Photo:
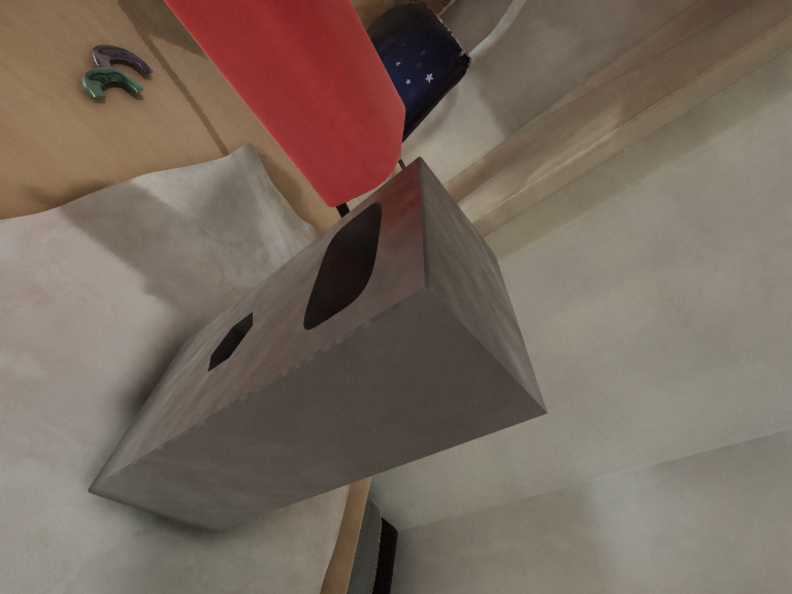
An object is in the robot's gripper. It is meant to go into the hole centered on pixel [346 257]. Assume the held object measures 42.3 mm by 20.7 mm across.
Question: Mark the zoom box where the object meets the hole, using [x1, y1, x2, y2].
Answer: [170, 0, 650, 480]
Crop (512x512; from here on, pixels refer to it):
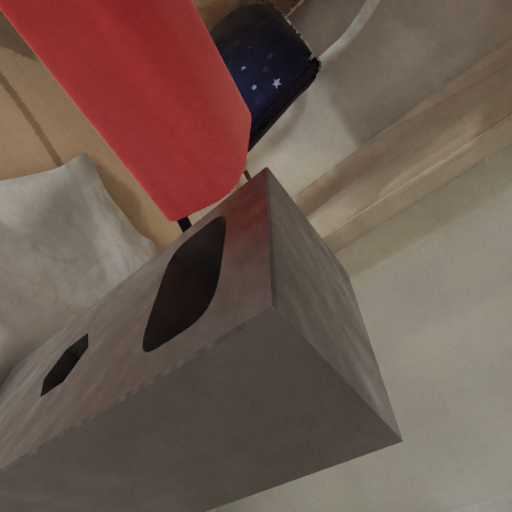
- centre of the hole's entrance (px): (187, 274)
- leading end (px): (211, 160)
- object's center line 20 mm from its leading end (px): (158, 77)
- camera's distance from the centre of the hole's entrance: 8.9 cm
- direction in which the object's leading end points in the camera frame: [0.49, 0.60, 0.63]

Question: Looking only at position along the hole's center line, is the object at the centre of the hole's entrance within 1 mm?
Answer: no
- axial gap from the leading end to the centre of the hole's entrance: 11.7 mm
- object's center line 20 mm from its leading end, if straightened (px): (148, 85)
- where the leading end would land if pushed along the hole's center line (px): (242, 198)

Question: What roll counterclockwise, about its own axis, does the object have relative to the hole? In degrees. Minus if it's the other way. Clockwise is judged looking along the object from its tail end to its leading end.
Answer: -7

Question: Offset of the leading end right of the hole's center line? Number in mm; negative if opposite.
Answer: +21.9

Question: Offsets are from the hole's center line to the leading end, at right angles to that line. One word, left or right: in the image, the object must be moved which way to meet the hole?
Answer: left

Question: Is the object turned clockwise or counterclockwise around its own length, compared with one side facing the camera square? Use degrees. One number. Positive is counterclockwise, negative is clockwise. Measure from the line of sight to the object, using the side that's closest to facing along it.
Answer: -21

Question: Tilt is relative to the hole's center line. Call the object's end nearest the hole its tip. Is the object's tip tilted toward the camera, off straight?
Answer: No.

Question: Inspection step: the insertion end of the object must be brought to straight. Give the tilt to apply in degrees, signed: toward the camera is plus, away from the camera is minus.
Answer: 10°

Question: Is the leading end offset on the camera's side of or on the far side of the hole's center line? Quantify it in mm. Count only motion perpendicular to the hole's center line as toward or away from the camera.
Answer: 13.0 mm to the far side

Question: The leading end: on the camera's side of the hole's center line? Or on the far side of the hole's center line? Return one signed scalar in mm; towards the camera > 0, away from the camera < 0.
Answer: -13.0
